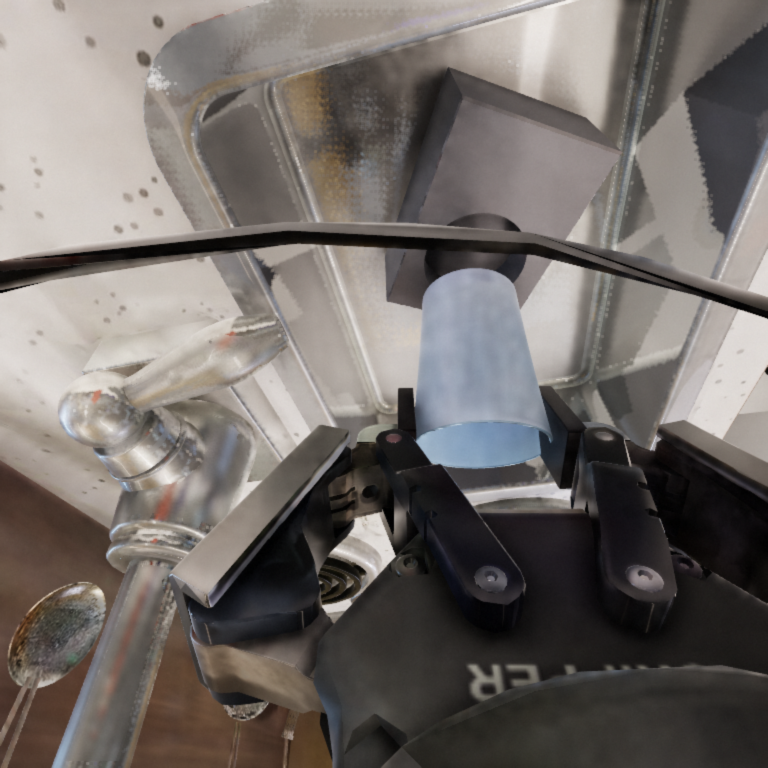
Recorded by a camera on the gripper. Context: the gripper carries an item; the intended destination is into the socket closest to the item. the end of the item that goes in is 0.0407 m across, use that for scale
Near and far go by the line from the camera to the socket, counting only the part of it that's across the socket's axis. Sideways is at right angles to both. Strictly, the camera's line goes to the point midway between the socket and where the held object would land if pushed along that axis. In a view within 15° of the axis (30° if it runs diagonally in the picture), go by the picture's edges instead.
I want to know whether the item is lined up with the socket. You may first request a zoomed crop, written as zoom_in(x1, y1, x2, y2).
zoom_in(290, 110, 660, 480)
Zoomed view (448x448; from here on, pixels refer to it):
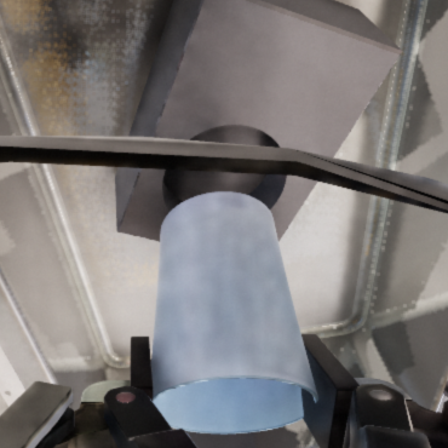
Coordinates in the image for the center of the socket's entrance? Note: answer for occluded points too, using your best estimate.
[223, 183]
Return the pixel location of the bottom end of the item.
[216, 228]
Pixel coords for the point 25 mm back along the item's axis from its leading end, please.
[220, 288]
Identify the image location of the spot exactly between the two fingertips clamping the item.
[219, 353]
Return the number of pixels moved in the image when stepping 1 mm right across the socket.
3.0
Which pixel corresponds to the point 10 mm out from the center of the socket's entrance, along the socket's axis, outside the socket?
[228, 200]
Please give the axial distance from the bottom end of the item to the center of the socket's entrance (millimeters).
11.2
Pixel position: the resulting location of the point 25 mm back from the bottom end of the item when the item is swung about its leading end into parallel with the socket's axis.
[227, 275]
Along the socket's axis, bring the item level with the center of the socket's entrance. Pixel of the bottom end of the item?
[211, 209]
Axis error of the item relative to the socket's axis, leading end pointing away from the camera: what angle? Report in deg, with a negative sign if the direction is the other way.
-13
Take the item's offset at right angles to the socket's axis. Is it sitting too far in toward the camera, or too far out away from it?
Too far out away from it
